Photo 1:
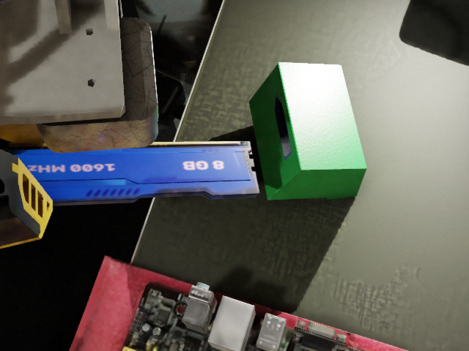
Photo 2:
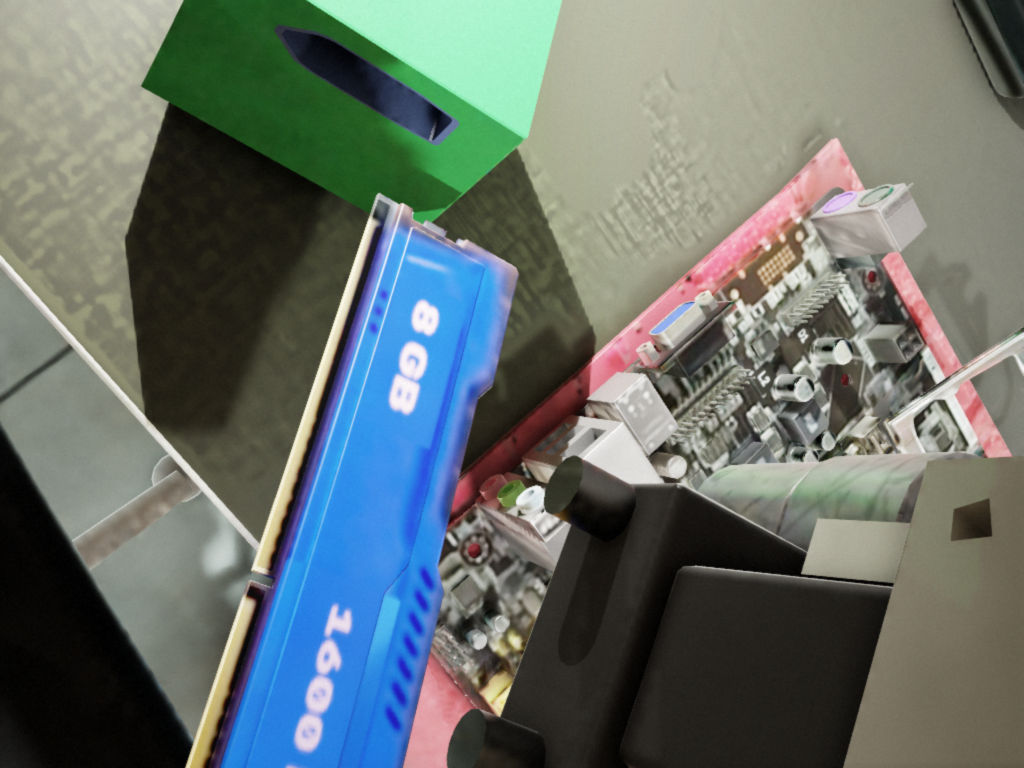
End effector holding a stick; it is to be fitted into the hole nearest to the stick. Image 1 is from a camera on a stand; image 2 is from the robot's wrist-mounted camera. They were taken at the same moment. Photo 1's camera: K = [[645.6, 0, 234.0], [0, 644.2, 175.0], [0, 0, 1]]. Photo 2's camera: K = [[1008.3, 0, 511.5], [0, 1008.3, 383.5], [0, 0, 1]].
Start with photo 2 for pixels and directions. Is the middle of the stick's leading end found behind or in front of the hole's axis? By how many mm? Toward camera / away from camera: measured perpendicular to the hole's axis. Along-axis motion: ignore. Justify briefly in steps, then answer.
Photo 2: leading end at [447, 234], hole at [366, 83]
Photo 1: leading end at [254, 168], hole at [282, 125]
Let g be the gap along the axis, d the offset away from photo 2's camera, and s the offset to the right in photo 2
s ≈ 24.6 mm
In photo 2 it looks 21.1 mm out along the axis: 0.74 g + 0.67 d - 0.05 s = 21.1
In photo 1 it looks 23.9 mm across the axis (down is positive): 0.69 d + 0.73 s = 23.9
Solving: g = 22.4 mm, d = 8.6 mm
=> Behind, 8.6 mm
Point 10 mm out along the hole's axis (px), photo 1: [266, 125]
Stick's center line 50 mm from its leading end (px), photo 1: [168, 170]
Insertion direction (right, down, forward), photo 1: [0.93, -0.02, 0.37]
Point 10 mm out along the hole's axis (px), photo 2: [352, 119]
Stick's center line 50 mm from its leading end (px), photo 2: [384, 453]
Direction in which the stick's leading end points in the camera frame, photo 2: [0.19, -0.86, 0.48]
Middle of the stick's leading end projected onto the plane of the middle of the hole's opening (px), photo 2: [470, 151]
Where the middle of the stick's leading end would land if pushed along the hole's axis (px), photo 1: [289, 167]

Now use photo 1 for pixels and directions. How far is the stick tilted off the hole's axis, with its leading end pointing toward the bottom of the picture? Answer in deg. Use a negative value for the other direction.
0
